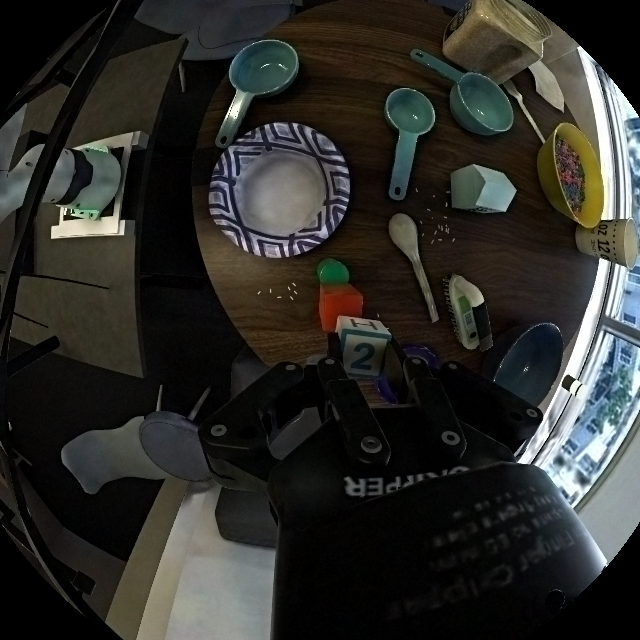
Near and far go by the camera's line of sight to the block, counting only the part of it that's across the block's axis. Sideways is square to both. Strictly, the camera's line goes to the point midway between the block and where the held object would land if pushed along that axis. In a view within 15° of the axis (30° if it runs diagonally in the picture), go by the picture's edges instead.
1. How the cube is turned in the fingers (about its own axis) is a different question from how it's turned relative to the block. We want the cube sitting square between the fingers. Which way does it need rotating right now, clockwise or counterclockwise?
It needs rotating counterclockwise, by 6.3°.
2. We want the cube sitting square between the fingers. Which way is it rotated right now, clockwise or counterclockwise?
Right now it's rotated clockwise, by 6.3°.
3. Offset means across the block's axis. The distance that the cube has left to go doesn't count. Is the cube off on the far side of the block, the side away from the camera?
Yes
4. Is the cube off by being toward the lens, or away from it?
Away from the lens, 14 mm.
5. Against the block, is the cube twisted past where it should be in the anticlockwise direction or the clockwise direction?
clockwise
